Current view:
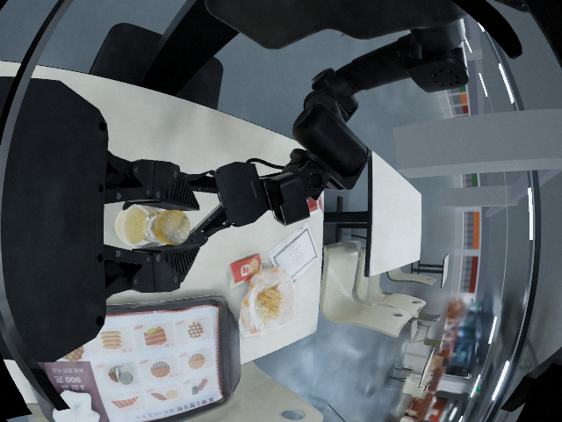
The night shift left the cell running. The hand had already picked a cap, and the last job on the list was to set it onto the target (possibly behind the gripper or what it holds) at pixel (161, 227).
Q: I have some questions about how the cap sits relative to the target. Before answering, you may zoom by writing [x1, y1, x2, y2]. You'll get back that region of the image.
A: [110, 180, 210, 280]
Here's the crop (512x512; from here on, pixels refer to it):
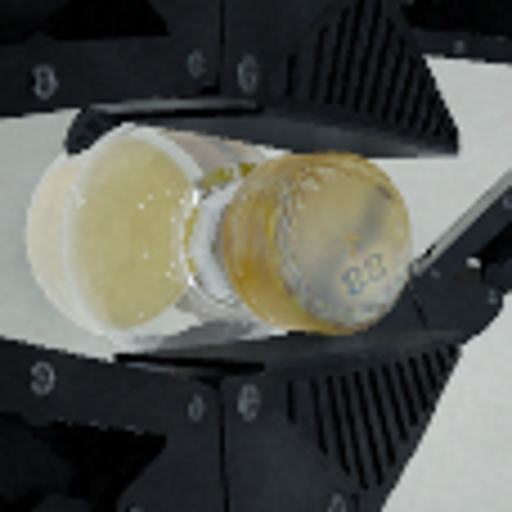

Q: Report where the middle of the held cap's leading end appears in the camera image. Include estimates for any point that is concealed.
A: [294, 242]

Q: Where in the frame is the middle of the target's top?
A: [264, 246]

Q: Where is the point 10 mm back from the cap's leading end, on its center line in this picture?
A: [325, 242]

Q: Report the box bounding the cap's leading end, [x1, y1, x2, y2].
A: [221, 153, 362, 330]

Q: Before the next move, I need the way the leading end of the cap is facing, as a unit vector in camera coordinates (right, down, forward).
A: [-0.87, 0.04, 0.49]

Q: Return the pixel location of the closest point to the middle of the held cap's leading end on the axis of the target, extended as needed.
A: [295, 247]

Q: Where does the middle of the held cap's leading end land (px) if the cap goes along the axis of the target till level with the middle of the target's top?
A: [264, 240]

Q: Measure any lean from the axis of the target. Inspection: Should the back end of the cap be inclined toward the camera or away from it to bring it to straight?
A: The back end should be inclined 14.7° toward the camera.

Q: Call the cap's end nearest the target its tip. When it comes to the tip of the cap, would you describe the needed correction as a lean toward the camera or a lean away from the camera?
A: Away

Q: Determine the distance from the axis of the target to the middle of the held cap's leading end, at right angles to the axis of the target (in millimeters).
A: 1.0
